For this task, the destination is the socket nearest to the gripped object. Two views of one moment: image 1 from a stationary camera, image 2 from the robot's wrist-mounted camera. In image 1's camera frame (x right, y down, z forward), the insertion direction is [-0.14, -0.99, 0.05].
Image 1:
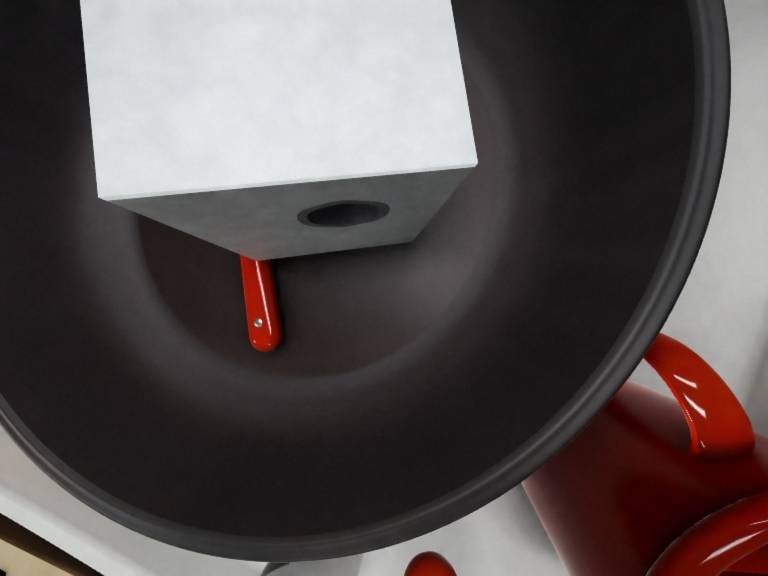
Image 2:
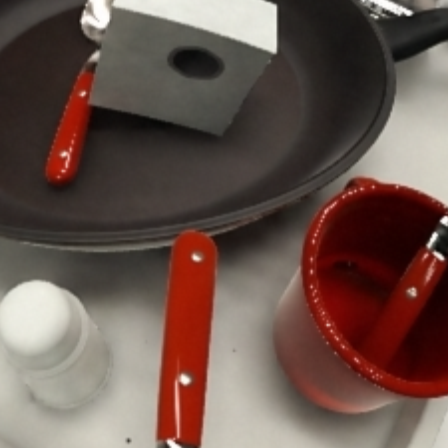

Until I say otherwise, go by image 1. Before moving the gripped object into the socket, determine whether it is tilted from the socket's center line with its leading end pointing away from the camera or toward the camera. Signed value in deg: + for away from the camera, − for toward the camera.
15.1
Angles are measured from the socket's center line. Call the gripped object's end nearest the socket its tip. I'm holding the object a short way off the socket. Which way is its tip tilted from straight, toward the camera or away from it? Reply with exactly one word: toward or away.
away
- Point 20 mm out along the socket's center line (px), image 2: (191, 87)
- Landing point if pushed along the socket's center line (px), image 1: (376, 209)
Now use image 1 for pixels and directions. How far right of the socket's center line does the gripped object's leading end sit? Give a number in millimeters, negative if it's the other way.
10.2
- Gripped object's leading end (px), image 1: (427, 554)
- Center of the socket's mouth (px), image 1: (344, 215)
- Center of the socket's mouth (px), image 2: (196, 63)
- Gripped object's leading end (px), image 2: (196, 234)
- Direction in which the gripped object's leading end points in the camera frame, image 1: [-0.10, -0.95, 0.31]
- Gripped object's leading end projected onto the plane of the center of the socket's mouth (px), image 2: (216, 65)
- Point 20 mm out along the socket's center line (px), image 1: (353, 276)
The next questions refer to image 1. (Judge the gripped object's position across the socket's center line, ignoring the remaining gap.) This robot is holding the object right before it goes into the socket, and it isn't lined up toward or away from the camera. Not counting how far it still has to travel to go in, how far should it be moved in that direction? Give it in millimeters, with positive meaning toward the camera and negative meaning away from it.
-1.8 mm
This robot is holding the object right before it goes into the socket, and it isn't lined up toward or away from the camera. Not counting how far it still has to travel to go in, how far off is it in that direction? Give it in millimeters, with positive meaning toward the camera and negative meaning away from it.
+1.8 mm
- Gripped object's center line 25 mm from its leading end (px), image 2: (191, 282)
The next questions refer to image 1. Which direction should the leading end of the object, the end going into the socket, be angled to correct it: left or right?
left
